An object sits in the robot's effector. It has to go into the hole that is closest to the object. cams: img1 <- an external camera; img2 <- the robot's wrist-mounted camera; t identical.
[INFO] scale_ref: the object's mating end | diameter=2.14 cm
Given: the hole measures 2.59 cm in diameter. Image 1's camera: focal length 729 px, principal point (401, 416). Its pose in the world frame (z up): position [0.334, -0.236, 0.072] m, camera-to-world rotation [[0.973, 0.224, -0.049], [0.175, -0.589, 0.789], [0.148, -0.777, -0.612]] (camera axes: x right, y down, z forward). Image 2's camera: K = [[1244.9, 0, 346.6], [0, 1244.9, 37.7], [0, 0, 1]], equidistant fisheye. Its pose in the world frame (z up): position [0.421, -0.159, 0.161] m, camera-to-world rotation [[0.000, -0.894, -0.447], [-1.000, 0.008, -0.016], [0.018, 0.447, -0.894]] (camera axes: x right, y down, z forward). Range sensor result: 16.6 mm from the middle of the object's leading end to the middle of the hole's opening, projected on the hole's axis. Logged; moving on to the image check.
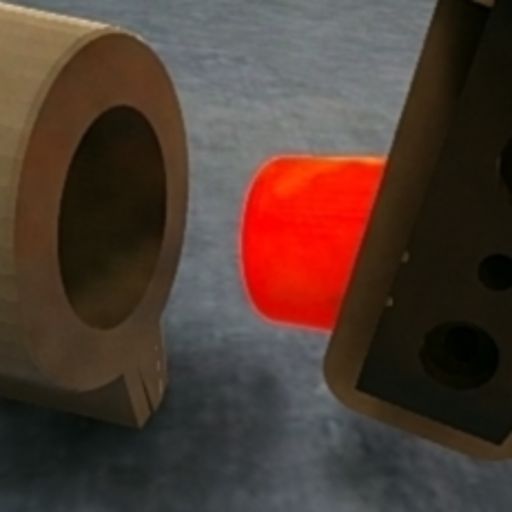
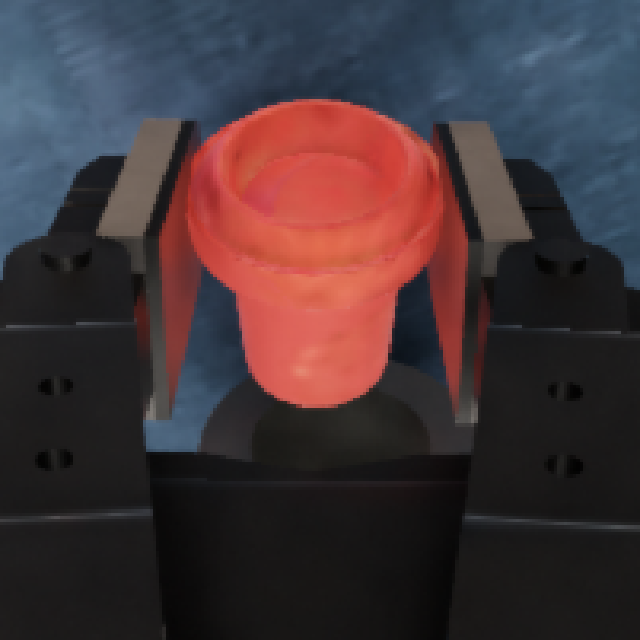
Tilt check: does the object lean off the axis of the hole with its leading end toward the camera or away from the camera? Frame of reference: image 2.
away
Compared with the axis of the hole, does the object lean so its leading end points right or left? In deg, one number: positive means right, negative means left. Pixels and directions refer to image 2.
-0.2
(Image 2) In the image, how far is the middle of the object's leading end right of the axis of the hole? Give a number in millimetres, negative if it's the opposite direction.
-3.1
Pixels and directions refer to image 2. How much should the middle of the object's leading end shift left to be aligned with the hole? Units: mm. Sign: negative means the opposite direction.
-3.1
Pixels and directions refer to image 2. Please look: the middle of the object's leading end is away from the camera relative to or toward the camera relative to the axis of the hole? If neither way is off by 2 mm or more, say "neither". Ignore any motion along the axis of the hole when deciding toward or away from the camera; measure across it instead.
neither
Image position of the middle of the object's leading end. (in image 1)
(264, 240)
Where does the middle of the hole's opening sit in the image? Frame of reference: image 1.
(119, 222)
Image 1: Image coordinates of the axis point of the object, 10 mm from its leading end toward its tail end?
(346, 247)
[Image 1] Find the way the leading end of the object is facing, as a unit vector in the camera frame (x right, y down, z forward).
[-0.98, -0.12, 0.14]
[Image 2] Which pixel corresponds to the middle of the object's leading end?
(317, 359)
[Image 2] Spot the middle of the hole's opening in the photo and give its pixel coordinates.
(340, 444)
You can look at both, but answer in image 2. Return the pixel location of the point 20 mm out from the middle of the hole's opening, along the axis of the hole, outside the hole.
(339, 339)
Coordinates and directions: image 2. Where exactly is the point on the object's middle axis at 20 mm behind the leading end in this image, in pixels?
(315, 255)
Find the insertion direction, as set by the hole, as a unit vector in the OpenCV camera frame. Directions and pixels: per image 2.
[0.00, 0.89, 0.45]
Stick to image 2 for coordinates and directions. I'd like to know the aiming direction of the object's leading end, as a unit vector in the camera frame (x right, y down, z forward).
[-0.01, 0.83, 0.56]
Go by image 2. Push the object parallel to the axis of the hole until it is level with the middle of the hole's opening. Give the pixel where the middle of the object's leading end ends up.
(318, 445)
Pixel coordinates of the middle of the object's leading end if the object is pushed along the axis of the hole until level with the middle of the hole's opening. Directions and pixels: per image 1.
(131, 211)
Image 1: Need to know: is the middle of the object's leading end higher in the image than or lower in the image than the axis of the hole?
higher
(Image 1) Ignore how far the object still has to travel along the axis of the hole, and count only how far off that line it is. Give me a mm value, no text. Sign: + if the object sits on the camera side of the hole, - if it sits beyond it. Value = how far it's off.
-2.7
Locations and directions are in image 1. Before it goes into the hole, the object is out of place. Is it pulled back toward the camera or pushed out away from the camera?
Pushed out
